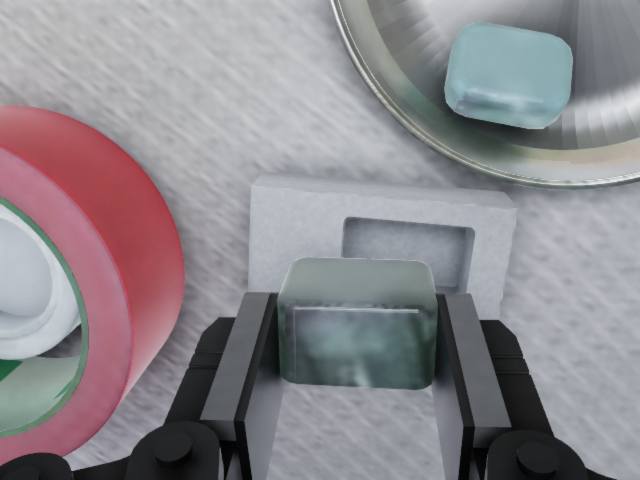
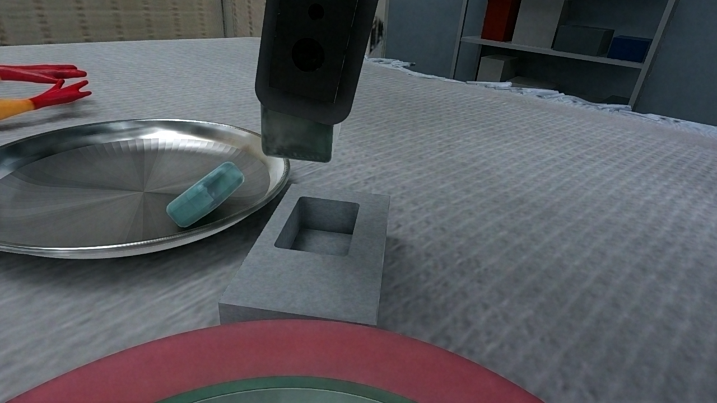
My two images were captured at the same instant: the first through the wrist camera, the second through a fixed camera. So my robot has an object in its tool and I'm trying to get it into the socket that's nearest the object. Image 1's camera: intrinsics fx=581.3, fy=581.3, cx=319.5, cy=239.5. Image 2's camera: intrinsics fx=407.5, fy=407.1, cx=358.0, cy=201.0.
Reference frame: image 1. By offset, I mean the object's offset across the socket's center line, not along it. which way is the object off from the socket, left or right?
left
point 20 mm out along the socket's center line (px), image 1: [408, 289]
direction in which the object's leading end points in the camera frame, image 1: [0.10, -0.32, 0.94]
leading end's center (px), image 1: [360, 293]

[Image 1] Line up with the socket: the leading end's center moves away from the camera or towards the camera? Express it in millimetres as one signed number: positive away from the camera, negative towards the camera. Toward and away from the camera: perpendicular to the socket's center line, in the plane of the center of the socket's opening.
5

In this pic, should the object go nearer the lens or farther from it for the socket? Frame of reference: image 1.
Farther

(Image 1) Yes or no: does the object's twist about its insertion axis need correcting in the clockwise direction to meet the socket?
Yes

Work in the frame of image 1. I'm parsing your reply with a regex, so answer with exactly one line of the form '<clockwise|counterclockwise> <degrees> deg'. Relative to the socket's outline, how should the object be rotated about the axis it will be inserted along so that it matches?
clockwise 4 deg
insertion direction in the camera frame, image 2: [-0.08, 0.88, 0.47]

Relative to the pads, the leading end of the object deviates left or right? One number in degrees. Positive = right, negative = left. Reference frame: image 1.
1
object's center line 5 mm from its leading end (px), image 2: [305, 127]
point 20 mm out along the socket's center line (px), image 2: [323, 171]
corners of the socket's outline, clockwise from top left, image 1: [343, 216], [476, 227], [463, 307], [337, 295]
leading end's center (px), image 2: [305, 144]

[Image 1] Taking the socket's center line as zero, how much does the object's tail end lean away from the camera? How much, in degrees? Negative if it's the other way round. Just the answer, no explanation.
1
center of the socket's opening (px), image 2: [320, 222]

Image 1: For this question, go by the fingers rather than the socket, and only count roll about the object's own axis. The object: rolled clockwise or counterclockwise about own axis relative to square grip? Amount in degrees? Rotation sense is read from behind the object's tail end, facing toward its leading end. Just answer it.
1° clockwise
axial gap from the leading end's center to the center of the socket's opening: 34 mm
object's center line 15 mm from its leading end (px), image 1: [357, 323]
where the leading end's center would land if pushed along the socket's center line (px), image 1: [363, 247]
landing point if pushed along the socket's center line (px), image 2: [303, 239]

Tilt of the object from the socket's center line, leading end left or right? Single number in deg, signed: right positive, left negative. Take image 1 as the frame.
0
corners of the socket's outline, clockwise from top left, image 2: [300, 195], [360, 203], [347, 257], [272, 247]
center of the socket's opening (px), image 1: [404, 262]
